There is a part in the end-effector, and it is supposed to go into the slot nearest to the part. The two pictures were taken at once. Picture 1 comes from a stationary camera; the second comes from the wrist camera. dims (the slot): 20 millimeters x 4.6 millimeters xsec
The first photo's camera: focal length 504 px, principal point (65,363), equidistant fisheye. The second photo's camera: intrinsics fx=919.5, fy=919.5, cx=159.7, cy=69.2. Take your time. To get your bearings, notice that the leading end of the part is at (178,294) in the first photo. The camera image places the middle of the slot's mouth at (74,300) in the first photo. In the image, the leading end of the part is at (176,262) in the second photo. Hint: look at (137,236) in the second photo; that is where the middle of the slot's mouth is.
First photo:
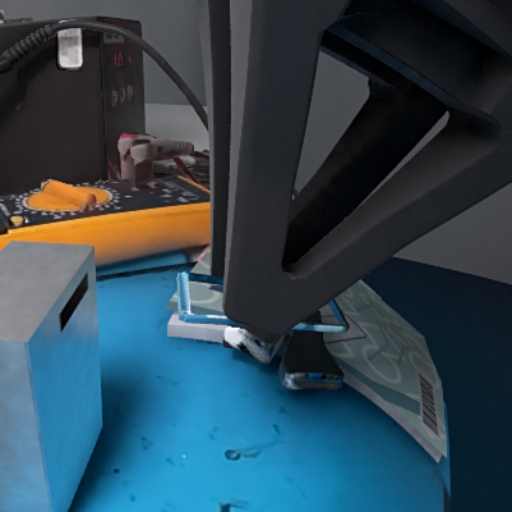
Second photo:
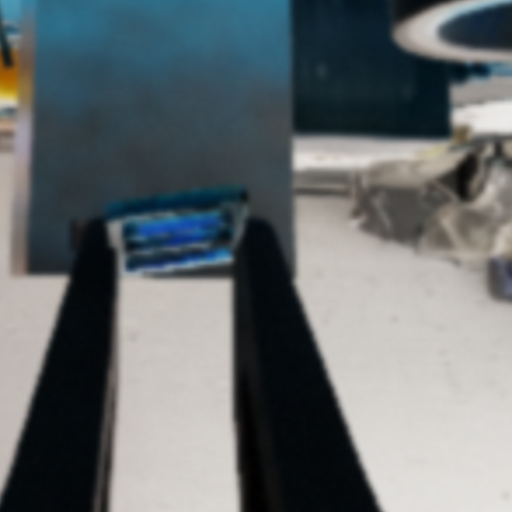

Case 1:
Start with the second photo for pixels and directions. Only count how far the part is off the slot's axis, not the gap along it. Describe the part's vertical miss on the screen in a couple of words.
Too far down
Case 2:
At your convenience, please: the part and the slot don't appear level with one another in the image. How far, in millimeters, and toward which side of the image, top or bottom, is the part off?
Toward the bottom, 4.2 mm
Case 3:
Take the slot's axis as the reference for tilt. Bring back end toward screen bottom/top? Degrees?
Toward screen bottom, 8°
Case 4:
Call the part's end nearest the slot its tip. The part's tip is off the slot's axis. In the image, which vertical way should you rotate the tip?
Up
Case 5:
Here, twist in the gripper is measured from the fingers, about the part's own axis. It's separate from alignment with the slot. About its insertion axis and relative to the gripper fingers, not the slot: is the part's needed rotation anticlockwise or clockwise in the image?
clockwise
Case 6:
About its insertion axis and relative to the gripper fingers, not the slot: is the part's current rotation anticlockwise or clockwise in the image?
anticlockwise
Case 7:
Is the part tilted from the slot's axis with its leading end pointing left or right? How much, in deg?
right, 10°
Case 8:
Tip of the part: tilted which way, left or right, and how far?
10° to the right
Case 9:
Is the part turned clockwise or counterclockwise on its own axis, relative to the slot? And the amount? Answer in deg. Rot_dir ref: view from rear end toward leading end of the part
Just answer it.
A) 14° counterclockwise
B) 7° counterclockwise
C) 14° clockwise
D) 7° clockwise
B
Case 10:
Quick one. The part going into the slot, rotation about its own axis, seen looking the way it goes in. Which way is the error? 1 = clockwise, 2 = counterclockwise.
2
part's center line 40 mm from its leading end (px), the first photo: (342,322)
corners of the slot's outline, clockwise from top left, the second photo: (75,221), (197,223), (197,252), (74,250)
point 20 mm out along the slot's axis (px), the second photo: (170,231)
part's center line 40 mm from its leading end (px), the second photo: (215,197)
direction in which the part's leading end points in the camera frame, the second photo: [-0.07, 0.35, 0.94]
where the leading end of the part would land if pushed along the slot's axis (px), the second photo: (135,263)
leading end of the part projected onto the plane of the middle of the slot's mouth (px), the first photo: (74,284)
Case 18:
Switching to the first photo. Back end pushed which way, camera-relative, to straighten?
Toward the camera.
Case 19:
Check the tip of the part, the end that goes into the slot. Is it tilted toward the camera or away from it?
Toward the camera
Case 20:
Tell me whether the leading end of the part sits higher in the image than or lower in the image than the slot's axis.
higher
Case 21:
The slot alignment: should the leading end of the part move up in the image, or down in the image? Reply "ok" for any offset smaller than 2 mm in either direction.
down
